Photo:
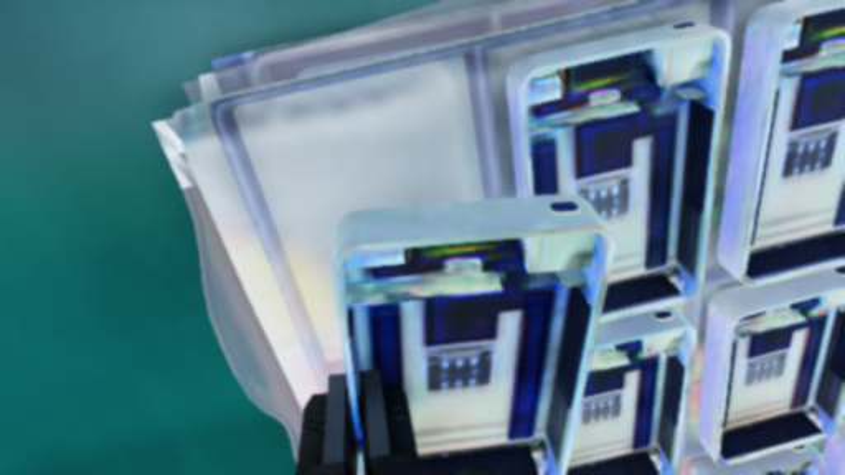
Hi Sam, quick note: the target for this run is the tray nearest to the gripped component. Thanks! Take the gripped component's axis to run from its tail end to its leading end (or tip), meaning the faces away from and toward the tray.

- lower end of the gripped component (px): (458, 347)
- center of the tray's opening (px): (387, 236)
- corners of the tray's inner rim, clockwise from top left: (218, 105), (474, 49), (509, 330), (323, 375)
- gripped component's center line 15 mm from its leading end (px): (468, 384)
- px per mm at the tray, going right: 2.7
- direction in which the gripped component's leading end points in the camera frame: [-0.13, -0.54, 0.83]
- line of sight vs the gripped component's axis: 46°
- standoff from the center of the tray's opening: 4.72 cm
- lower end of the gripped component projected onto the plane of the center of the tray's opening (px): (433, 264)
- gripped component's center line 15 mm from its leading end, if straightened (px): (469, 382)

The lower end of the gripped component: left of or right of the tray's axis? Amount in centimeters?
right, 1.42 cm

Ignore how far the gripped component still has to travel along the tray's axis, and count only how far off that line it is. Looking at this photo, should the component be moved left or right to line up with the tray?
It should be moved left.

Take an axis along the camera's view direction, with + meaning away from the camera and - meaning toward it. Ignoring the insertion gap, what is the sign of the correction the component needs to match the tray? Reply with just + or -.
-

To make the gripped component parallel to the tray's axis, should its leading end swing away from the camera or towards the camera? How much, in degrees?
away, 2°

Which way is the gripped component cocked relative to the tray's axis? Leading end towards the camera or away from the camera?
towards

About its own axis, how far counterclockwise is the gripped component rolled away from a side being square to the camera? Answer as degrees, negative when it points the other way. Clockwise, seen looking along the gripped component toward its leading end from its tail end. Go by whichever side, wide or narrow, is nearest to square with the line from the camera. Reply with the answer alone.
-12

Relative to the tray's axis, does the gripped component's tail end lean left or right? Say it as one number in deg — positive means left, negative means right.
1

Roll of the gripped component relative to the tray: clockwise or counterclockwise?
clockwise

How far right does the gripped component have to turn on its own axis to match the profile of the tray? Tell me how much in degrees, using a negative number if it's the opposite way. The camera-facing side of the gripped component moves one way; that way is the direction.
-9
